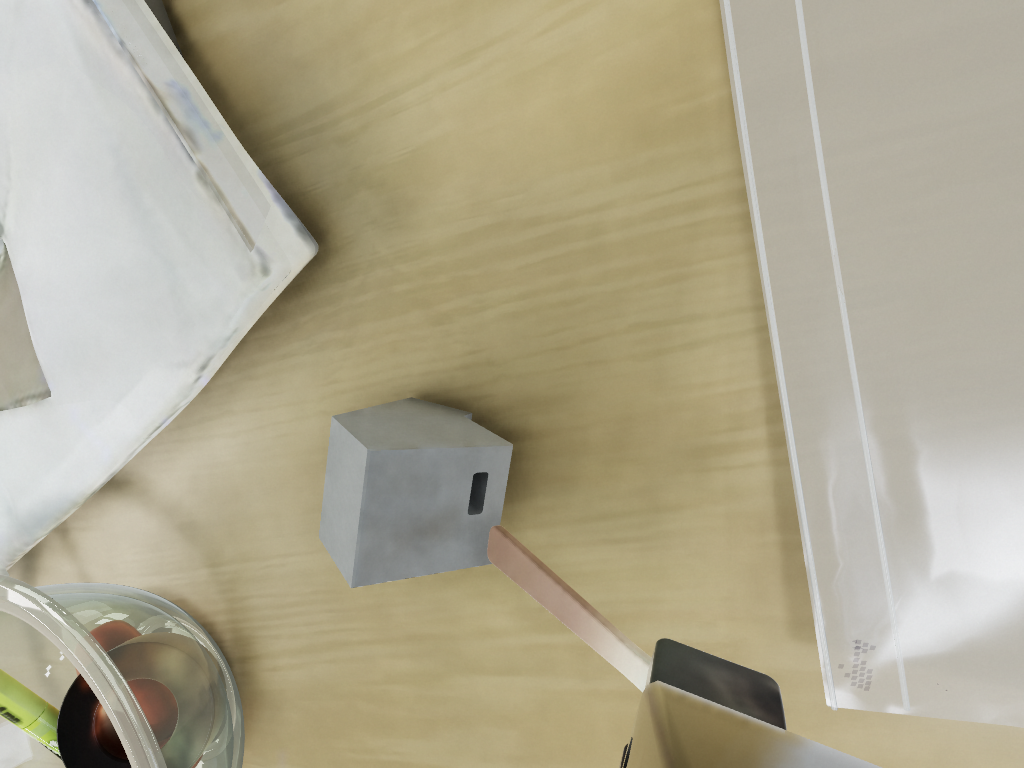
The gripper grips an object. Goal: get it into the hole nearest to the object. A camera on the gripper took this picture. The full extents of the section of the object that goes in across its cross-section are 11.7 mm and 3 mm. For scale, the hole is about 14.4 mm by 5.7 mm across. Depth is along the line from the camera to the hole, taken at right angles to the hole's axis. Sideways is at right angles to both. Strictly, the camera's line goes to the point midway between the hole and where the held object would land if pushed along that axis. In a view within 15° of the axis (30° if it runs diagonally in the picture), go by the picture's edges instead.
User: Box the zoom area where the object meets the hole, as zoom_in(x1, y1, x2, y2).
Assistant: zoom_in(330, 430, 550, 650)
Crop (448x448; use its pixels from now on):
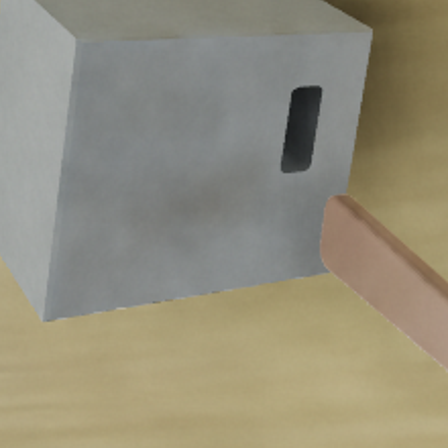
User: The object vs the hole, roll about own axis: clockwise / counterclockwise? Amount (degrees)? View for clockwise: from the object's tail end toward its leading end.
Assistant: Counterclockwise, 2 degrees
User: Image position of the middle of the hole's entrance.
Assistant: (301, 129)
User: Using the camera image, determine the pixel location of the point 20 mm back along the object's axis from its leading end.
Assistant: (405, 290)
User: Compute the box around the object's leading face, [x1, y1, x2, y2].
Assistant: [317, 189, 340, 257]
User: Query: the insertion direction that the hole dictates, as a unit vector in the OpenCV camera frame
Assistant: [-0.55, -0.23, 0.80]
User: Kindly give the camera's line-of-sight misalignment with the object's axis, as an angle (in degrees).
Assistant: 42 degrees
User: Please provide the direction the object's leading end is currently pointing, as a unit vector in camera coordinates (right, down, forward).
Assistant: [-0.54, -0.23, 0.81]
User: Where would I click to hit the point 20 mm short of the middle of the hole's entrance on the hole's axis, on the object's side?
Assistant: (371, 182)
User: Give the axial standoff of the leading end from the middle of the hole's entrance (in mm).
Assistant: 14.7 mm
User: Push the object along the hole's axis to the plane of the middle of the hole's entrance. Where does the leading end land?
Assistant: (280, 182)
